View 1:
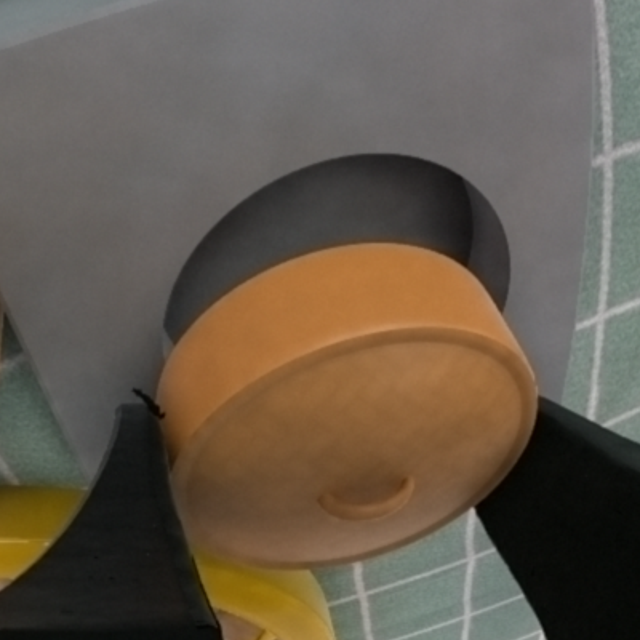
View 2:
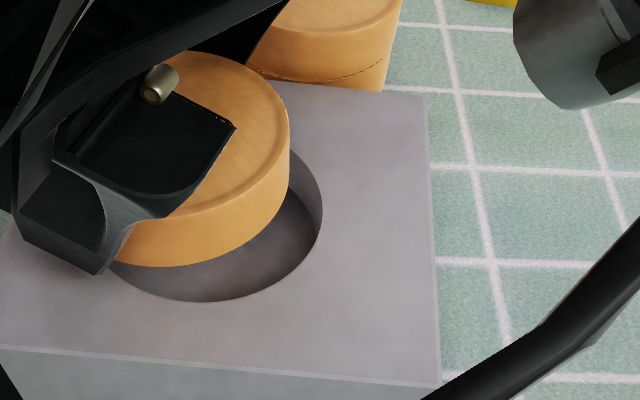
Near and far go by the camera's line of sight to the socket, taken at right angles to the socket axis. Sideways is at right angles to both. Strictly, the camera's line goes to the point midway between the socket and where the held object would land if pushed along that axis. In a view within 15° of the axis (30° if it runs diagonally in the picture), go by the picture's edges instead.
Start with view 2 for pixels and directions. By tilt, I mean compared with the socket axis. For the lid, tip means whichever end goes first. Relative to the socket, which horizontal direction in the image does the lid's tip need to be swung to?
Left

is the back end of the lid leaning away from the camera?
yes

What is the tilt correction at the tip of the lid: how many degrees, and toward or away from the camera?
2° away from the camera

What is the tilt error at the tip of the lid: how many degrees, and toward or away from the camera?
2° toward the camera

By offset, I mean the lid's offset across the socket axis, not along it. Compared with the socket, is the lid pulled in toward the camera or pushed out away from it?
Pushed out

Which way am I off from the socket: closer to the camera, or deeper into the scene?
Deeper into the scene.

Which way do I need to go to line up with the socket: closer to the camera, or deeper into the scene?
Closer to the camera.

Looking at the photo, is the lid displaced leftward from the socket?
Yes

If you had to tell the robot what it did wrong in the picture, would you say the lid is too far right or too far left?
I'd say it's too far left.

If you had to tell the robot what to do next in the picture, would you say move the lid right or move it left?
I'd say move it right.
